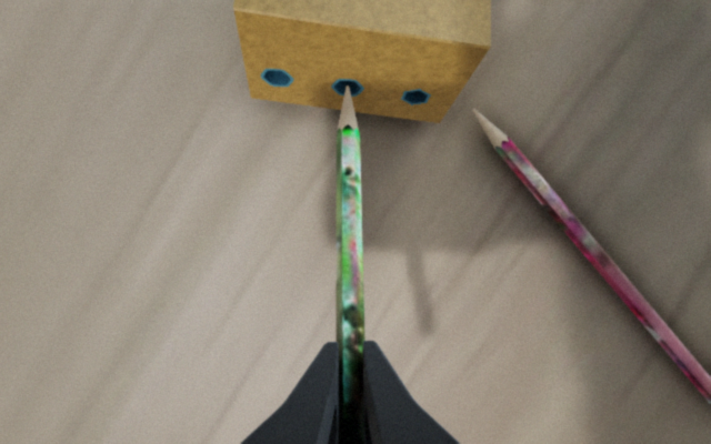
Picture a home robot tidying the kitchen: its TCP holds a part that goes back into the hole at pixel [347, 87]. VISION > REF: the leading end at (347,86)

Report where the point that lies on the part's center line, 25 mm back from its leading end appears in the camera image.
(348,149)
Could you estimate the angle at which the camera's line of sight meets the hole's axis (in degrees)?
58 deg
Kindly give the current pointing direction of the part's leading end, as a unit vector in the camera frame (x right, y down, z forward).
[-0.02, -0.92, 0.40]
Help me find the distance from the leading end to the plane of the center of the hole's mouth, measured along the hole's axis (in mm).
5.3 mm
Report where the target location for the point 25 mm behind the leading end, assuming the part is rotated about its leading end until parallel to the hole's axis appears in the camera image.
(341,154)
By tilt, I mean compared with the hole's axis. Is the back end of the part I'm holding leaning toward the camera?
Yes.
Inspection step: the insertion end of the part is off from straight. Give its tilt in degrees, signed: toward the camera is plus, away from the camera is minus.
-9°
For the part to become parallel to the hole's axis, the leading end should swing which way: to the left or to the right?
Right
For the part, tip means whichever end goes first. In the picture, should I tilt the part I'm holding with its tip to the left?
No
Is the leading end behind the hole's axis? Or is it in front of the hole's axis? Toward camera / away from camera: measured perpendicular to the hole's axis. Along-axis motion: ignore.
In front
